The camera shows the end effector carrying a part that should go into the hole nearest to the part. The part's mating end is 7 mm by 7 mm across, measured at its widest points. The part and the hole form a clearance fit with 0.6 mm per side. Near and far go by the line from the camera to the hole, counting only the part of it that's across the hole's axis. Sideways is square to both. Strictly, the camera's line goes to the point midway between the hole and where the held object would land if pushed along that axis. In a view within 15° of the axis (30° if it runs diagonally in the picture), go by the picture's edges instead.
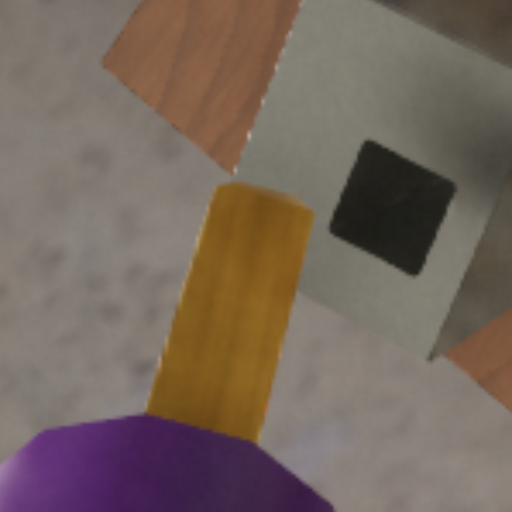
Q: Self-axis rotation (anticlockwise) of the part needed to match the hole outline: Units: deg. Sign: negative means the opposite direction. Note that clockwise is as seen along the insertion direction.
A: -4
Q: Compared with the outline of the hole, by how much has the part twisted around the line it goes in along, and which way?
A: Anticlockwise, 4°.
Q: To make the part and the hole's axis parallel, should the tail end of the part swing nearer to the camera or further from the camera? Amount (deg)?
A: 1° further
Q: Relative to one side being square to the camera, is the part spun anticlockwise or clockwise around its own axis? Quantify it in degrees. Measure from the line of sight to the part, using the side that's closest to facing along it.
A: 1° anticlockwise
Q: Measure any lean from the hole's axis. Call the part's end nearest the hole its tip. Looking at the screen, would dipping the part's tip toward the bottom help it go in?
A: Yes
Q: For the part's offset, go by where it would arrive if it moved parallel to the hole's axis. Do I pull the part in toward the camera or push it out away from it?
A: Pull it in toward the camera, 1 mm.
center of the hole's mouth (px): (391, 208)
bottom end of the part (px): (261, 212)
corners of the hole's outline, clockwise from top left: (365, 136), (458, 184), (417, 278), (326, 231)
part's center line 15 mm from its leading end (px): (224, 347)
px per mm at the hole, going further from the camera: 12.2
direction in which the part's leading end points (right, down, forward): [0.11, -0.55, 0.83]
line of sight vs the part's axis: 36°
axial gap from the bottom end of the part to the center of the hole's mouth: 19 mm
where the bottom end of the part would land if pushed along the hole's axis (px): (359, 173)
